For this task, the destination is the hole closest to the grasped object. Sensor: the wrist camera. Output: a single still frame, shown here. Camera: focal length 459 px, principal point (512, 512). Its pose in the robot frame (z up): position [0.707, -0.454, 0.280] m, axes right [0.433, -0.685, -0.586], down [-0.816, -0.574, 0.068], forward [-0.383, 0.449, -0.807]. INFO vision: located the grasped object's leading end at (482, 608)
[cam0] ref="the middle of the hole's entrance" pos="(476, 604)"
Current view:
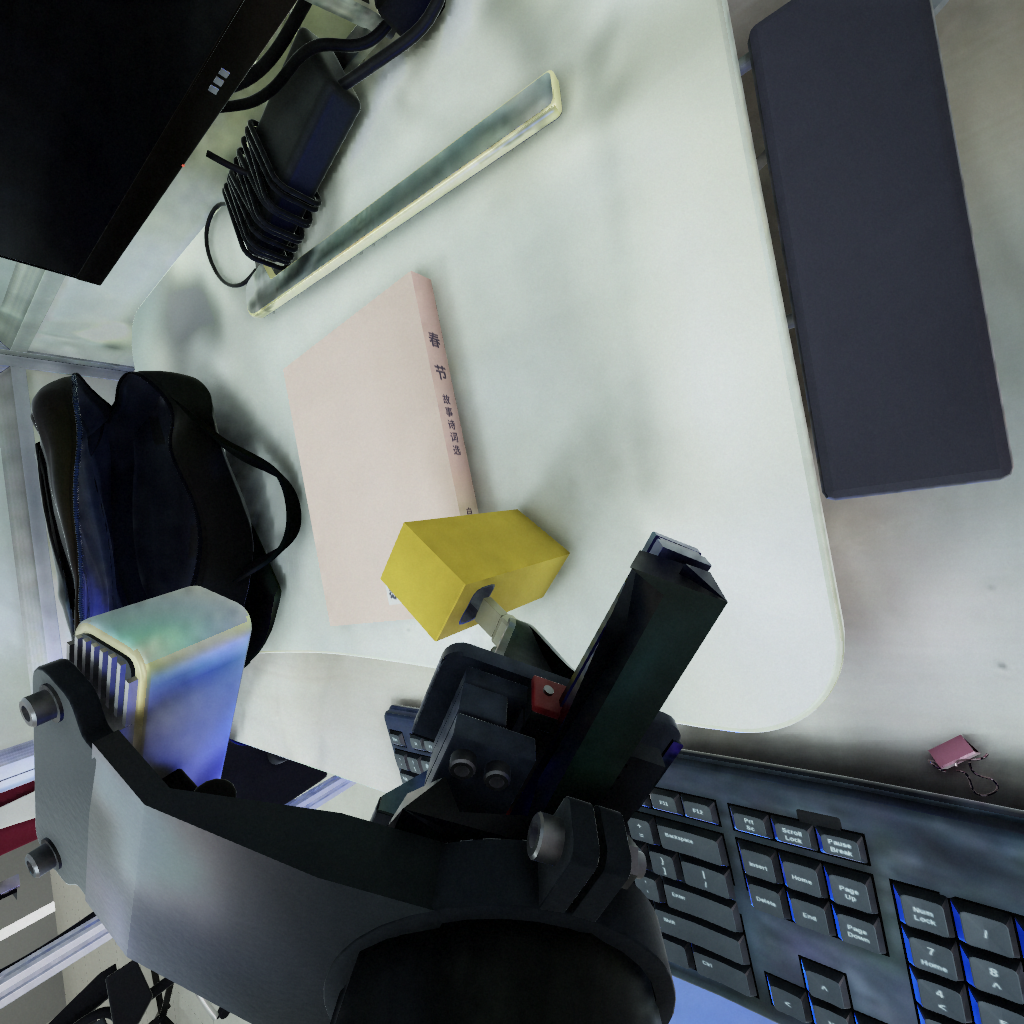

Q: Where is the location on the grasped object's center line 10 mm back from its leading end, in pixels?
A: (496, 622)

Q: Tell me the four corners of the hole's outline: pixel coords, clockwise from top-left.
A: (476, 590), (495, 584), (477, 617), (458, 624)

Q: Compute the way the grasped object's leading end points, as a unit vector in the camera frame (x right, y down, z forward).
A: [-0.65, -0.50, 0.57]

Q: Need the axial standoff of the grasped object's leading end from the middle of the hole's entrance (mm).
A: 2.9

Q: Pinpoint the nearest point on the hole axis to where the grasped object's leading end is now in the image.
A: (481, 608)

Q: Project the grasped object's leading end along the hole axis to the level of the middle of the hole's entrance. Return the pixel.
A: (477, 603)

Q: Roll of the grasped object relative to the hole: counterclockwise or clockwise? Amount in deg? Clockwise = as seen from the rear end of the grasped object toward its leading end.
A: 0°

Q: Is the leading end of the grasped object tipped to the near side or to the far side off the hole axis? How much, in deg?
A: 8° to the far side

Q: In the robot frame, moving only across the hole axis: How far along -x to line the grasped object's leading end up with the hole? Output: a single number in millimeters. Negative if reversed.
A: +0.4

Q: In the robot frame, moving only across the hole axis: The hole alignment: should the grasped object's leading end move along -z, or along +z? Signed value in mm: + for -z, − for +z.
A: -0.4

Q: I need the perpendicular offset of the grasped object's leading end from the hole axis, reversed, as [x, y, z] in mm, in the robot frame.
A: [-0.4, 0.0, 0.4]

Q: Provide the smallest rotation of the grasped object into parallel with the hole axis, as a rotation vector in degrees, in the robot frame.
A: [6, 0, -5]
